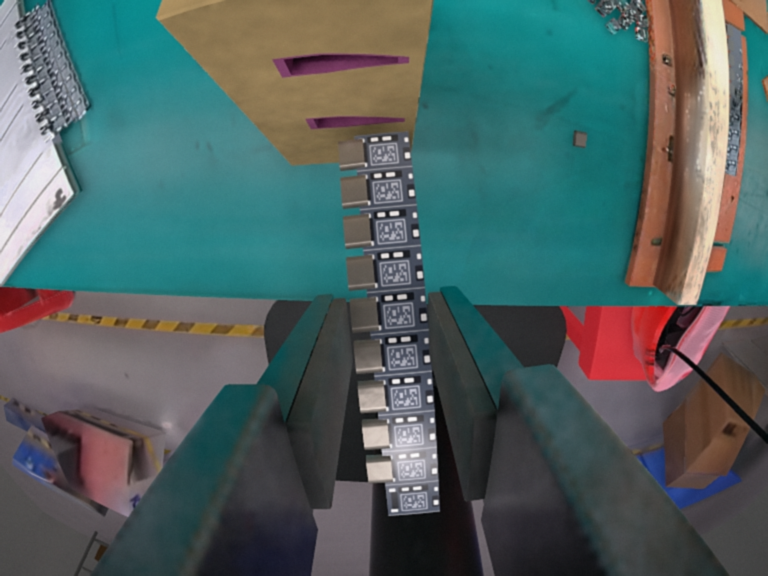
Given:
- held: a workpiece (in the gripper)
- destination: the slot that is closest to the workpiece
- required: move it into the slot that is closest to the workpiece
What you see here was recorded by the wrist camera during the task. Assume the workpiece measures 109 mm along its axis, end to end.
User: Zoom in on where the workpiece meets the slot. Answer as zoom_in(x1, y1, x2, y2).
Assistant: zoom_in(170, 70, 560, 460)
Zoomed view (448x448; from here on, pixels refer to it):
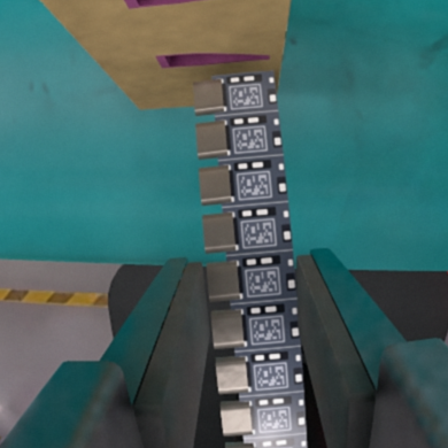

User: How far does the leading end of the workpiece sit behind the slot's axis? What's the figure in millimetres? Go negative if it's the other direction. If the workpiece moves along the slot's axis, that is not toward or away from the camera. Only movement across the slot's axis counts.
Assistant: -1

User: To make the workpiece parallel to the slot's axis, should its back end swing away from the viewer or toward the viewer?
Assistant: Away

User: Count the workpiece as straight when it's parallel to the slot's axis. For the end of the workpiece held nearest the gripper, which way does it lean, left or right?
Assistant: right

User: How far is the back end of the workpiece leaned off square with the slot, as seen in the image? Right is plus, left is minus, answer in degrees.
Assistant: 5°

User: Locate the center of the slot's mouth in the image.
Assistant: [213, 58]

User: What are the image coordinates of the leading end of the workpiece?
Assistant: [233, 74]

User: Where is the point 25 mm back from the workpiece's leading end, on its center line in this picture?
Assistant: [243, 172]

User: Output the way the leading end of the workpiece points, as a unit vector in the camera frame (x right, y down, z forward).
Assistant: [-0.10, -0.99, 0.03]

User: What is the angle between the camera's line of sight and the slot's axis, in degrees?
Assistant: 65

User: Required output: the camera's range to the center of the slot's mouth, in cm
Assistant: 10.5 cm

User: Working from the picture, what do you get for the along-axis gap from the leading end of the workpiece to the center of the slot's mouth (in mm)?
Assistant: 5

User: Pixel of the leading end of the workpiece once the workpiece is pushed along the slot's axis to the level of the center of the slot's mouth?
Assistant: [233, 57]
